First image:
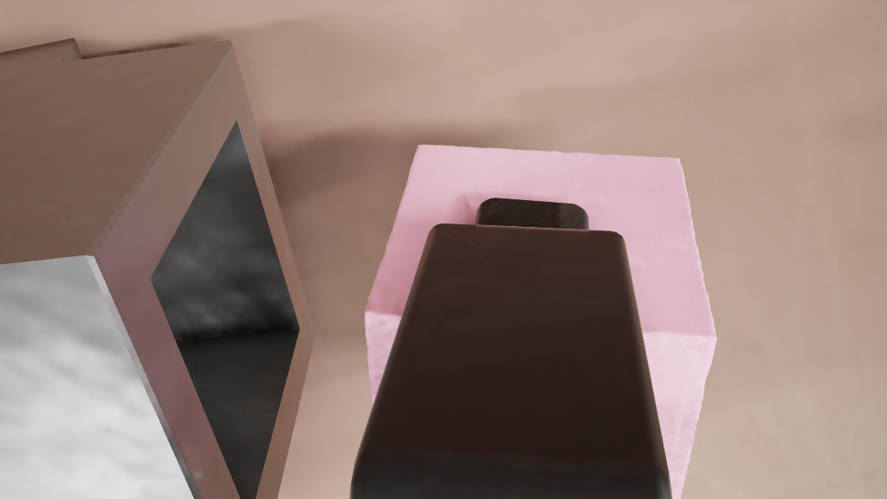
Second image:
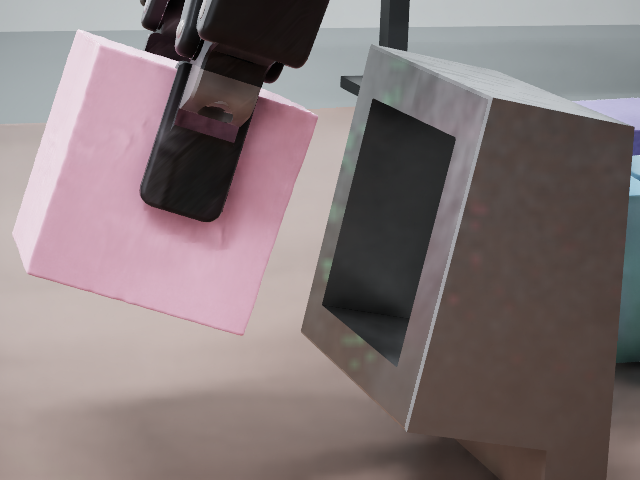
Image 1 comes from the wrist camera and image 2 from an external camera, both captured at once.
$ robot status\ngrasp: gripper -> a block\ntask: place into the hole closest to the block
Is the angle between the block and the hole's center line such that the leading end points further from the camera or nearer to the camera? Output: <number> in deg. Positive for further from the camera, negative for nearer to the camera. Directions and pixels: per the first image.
0
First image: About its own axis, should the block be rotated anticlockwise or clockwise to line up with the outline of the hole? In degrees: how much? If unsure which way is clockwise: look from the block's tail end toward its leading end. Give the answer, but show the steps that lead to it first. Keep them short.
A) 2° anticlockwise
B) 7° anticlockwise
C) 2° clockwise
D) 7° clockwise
Across its leading end, its midline runs from (390, 213) to (405, 421)
Matched to the hole, that would run from (391, 210) to (404, 424)
So it's rolled about 2° anticlockwise
Answer: C
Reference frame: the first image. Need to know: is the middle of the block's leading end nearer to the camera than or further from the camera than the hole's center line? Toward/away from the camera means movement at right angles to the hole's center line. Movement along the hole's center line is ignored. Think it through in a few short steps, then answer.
The first image: leading end at (398, 326), hole at (242, 309)
The second image: leading end at (262, 209), hole at (384, 226)
Let g be the gap along the axis, d the offset away from the first image's camera, and s the offset downward in the first image
s ≈ 7.2 mm
In the first image it looks 33.4 mm out along the axis: 0.95 g + 0.33 d - 0.01 s = 33.4
In the second image it looks 1.1 mm across the axis (down is positive): 0.68 d - 0.73 s = 1.1
Solving: g = 32.0 mm, d = 9.3 mm
Answer: further
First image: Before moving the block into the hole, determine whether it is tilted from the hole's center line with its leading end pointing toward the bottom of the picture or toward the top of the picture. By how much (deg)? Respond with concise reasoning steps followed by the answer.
Leading end at (398, 326)
50 mm back along its center line: (625, 341)
If it were straight, that would be at (624, 304)
The difference has a component of 36.5 px toward the bottom of the picture
At about 4.63 px/mm, that's 36.5 / 4.63 = 7.9 mm
Its tail end leans asin(7.9 / 50) = 9° that way, so its leading end points toward the top of the picture
Answer: up, 9°
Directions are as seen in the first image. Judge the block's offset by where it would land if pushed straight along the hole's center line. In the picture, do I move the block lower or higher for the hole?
Move it higher in the picture.
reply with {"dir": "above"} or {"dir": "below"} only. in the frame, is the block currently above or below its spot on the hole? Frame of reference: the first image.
{"dir": "below"}
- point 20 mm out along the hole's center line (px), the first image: (332, 300)
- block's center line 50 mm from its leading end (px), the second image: (90, 157)
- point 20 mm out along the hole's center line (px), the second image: (318, 215)
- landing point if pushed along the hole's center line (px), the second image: (367, 228)
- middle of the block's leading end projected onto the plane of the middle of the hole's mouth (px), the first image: (259, 340)
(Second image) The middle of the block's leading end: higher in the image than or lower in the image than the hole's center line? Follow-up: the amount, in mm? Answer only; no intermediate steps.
lower, 1.1 mm
